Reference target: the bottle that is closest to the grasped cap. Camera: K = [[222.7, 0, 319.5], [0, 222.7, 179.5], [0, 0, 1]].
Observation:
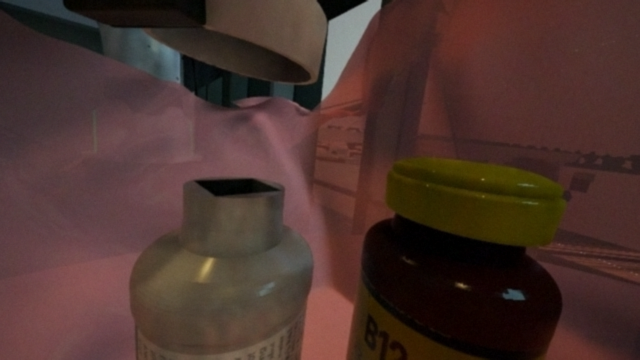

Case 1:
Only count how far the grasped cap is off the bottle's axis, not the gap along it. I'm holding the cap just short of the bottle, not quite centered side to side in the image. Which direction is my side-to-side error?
Leftward.

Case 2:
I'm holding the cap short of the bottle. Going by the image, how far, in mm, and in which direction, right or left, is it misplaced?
0.9 mm, left

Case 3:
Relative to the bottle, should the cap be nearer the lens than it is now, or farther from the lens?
Farther

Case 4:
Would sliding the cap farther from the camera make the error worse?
No

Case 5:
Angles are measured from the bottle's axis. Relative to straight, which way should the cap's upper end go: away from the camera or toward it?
Its upper end should go away from the camera.

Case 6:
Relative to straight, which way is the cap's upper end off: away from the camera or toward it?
Its upper end is off toward the camera.

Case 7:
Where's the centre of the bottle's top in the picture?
[237, 185]

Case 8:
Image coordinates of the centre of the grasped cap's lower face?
[240, 61]

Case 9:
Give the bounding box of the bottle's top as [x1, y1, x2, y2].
[183, 176, 285, 198]

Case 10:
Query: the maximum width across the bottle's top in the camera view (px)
102

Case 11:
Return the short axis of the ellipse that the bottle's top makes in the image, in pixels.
22

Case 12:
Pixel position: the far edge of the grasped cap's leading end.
[240, 74]

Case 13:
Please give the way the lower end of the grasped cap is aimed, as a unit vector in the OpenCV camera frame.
[-0.20, 0.96, 0.21]

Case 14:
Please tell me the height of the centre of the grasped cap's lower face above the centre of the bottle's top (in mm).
34.4

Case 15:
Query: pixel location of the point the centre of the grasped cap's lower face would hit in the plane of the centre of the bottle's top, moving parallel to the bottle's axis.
[234, 195]
